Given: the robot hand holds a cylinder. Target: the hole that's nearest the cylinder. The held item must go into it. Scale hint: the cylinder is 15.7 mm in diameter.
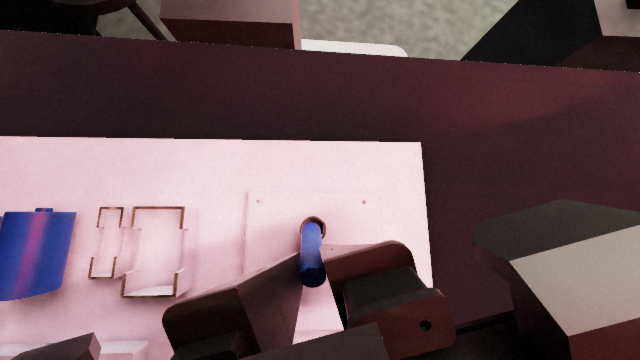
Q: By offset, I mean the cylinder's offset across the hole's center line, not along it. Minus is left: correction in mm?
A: 2 mm
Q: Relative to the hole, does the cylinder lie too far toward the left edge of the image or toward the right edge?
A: It lies too far toward the left edge.
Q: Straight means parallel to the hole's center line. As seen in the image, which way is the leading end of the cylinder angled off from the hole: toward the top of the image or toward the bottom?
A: top
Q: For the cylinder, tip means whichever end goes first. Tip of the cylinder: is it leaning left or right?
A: Left.
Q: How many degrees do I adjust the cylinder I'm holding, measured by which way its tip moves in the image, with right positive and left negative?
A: 2°
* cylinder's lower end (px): [310, 230]
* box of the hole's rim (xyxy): [301, 218, 324, 240]
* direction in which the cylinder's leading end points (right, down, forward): [-0.07, -0.32, 0.94]
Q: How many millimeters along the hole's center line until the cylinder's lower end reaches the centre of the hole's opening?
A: Unclear when looking along the axis: about 0 to 16 mm. A look from the side would settle it.
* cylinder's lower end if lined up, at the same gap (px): [312, 229]
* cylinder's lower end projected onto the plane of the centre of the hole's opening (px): [310, 229]
